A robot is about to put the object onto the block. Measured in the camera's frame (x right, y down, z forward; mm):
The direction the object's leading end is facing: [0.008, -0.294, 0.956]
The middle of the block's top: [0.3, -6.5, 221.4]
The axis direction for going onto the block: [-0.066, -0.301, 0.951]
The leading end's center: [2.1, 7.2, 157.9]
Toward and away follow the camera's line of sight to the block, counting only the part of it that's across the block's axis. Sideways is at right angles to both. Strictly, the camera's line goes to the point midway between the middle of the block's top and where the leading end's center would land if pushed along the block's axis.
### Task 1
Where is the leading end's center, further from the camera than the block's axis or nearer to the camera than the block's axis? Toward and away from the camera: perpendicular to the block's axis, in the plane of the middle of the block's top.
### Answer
nearer

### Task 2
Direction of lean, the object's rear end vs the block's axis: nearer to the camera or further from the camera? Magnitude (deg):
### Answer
nearer, 1°

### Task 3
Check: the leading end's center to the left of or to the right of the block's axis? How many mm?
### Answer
left, 1.0 mm

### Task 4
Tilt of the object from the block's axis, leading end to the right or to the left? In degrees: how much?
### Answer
right, 4°
